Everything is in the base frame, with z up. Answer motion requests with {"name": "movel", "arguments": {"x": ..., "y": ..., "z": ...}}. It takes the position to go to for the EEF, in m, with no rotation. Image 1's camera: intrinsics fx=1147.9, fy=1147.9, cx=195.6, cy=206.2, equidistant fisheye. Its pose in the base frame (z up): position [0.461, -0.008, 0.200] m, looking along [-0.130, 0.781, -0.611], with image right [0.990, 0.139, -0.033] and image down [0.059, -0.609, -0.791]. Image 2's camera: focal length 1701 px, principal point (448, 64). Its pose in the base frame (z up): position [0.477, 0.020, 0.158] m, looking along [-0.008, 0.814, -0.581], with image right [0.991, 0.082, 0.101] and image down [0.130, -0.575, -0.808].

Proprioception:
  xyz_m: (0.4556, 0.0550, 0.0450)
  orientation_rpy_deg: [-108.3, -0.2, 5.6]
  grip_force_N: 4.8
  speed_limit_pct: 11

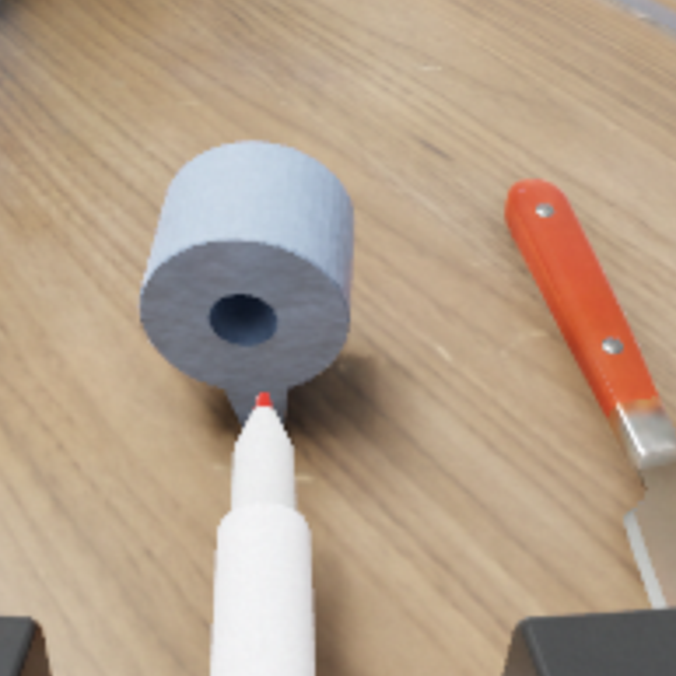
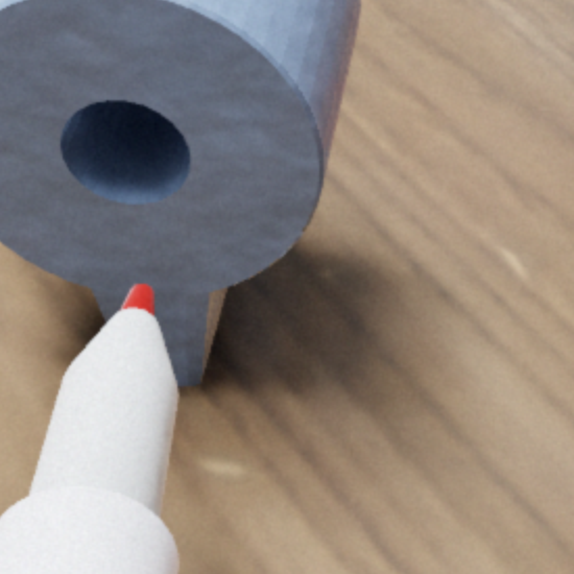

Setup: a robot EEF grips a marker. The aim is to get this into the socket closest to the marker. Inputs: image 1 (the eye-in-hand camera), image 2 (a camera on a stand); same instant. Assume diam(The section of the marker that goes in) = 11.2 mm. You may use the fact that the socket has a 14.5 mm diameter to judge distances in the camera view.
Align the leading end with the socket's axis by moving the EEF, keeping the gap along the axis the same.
{"name": "movel", "arguments": {"x": 0.4496, "y": 0.0550, "z": 0.0481}}

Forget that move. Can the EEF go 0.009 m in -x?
{"name": "movel", "arguments": {"x": 0.4466, "y": 0.0550, "z": 0.0450}}
